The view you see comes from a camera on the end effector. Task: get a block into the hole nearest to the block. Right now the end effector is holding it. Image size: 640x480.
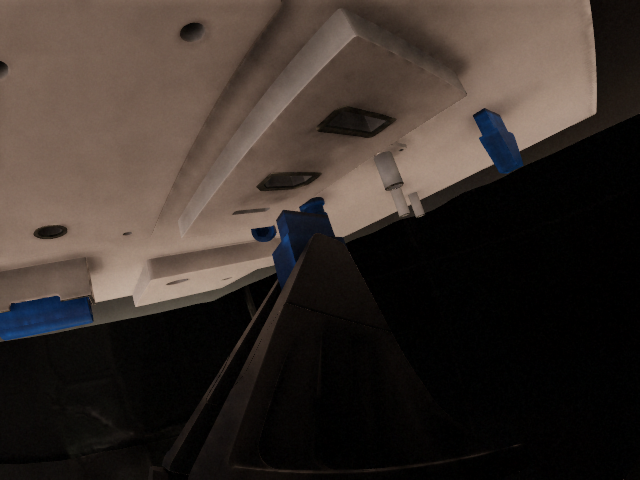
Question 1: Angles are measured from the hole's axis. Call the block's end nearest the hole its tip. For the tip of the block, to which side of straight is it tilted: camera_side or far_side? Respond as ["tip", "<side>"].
["tip", "far_side"]
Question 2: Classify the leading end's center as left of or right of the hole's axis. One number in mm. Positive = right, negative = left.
0
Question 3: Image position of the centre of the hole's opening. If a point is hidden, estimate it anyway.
(287, 182)
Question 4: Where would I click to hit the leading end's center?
(300, 220)
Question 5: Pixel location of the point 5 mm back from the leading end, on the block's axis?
(303, 232)
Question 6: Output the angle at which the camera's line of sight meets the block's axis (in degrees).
56°
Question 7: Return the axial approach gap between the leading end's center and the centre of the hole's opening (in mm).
15 mm
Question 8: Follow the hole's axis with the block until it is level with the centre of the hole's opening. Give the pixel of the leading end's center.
(288, 182)
